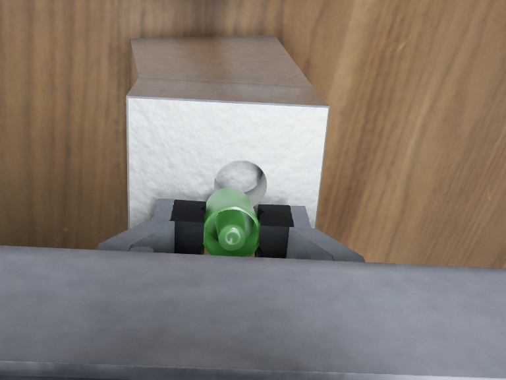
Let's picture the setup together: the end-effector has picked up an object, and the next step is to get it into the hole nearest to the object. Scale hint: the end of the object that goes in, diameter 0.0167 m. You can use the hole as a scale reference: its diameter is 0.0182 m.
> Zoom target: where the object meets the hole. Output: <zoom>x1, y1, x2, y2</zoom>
<zoom>130, 150, 280, 300</zoom>
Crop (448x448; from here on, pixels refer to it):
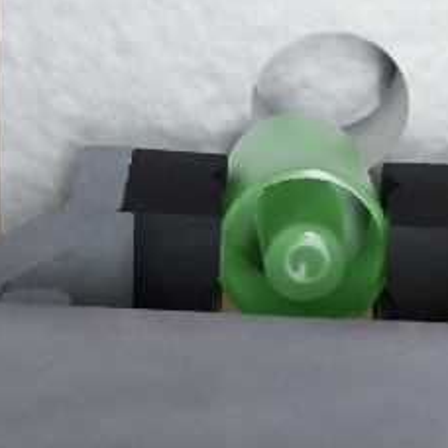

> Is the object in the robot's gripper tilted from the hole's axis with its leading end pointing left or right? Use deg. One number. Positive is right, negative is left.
-1

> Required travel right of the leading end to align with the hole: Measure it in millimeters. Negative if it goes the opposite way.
+5

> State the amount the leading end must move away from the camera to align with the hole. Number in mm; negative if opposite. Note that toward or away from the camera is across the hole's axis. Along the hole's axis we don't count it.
-4

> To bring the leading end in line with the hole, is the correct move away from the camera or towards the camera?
Towards

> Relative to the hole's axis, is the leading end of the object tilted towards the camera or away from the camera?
Away

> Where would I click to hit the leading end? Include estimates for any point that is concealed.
(295, 180)

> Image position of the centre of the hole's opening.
(330, 106)

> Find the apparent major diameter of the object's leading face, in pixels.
142 px

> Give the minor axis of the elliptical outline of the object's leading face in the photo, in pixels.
134 px

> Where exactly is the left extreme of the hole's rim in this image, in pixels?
(251, 114)

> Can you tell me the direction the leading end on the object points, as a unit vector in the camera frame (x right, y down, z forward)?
[-0.08, -0.26, 0.96]

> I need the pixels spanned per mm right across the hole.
8.7

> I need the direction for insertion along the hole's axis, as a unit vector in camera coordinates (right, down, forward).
[-0.07, -0.36, 0.93]

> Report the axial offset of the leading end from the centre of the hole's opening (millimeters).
11 mm

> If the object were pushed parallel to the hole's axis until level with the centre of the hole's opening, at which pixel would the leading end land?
(292, 144)
